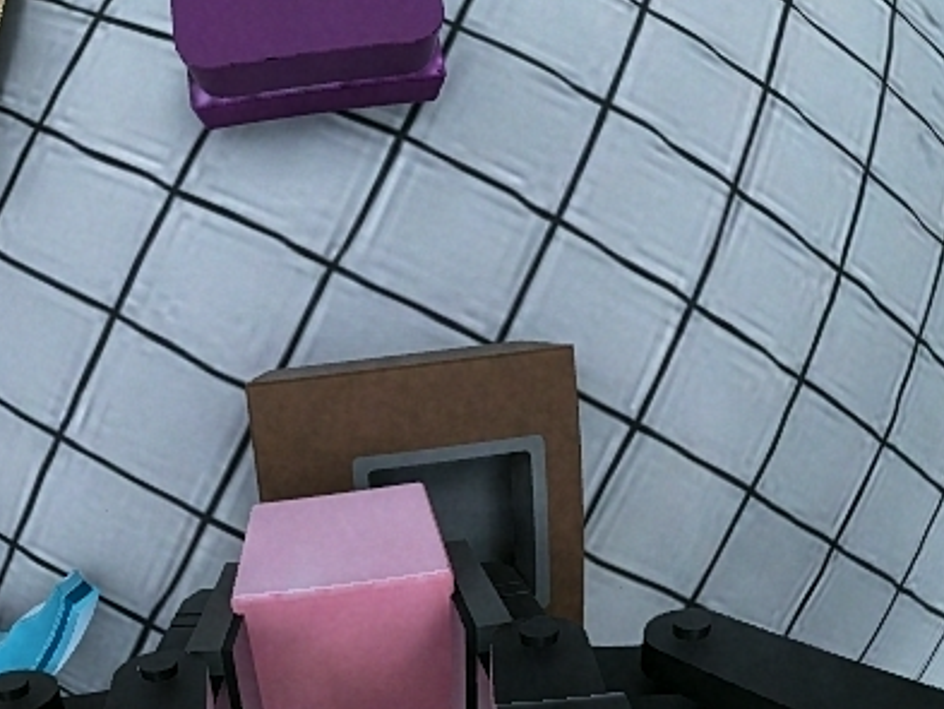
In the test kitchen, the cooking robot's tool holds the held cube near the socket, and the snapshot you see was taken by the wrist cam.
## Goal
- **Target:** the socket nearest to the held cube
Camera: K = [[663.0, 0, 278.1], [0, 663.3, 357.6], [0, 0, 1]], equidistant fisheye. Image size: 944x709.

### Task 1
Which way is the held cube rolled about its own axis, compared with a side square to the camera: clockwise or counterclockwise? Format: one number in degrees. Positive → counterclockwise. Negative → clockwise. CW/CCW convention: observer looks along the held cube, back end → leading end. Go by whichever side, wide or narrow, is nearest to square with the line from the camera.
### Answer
4
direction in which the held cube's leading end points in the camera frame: [0.06, -0.24, 0.97]
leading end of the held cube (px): [347, 563]
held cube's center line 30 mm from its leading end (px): [352, 659]
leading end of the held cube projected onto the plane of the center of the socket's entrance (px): [347, 553]
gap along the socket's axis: 6.1 mm

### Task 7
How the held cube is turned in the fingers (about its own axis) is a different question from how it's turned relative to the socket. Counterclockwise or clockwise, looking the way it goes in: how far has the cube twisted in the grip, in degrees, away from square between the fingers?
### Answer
counterclockwise, 2 degrees

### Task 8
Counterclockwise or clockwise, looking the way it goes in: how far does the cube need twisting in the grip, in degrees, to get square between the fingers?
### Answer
clockwise, 2 degrees

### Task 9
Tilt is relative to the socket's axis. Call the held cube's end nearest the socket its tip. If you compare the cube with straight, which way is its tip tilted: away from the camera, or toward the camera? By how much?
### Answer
Toward the camera, 11 degrees

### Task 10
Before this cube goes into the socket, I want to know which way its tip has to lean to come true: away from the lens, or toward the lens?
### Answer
Away from the lens

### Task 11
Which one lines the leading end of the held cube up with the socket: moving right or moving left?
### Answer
right

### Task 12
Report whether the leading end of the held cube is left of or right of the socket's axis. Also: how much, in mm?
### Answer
left, 22.5 mm
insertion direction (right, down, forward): [0.10, -0.05, 0.99]
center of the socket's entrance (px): [456, 537]
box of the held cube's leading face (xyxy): [251, 479, 435, 635]

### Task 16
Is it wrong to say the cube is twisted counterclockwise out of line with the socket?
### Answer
No

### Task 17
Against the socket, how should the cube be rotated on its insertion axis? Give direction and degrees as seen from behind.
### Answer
Clockwise 2°
